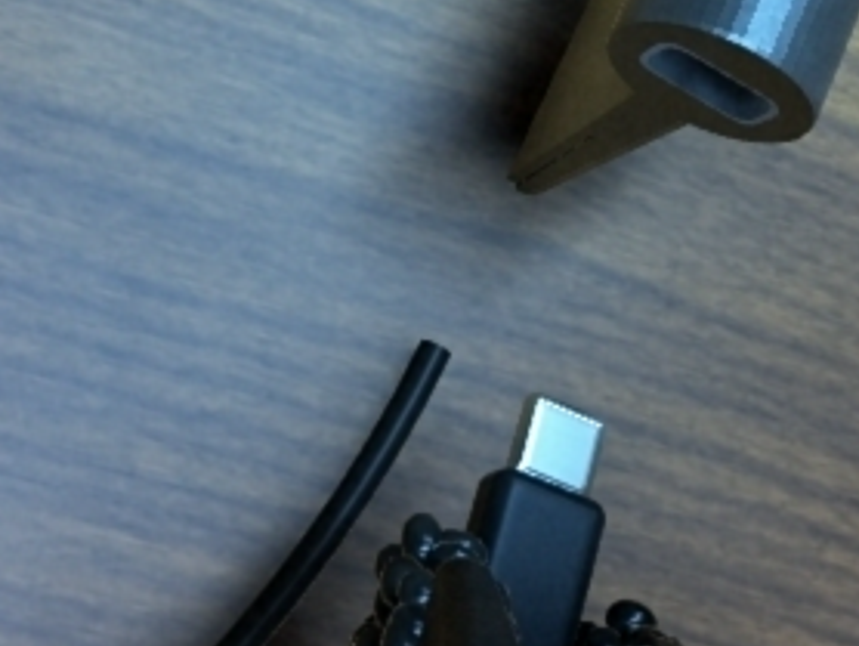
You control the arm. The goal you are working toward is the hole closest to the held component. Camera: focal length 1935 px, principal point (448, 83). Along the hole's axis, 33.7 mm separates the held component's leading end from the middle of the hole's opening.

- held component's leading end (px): (568, 405)
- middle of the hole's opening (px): (709, 84)
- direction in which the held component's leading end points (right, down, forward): [0.28, -0.86, 0.42]
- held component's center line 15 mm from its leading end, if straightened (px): (501, 561)
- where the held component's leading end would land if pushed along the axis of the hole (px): (703, 91)
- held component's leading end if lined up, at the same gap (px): (572, 401)

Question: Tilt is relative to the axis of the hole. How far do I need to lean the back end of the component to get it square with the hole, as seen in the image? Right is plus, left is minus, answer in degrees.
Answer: -8°

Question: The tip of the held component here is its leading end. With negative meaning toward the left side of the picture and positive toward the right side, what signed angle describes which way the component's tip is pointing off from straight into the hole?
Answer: -8°

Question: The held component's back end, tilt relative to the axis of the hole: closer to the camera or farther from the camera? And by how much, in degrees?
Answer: closer, 2°

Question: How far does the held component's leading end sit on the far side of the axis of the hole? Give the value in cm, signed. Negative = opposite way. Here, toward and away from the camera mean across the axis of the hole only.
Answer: 0.18

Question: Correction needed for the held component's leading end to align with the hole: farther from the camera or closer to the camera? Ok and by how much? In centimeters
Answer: closer, 0.18 cm
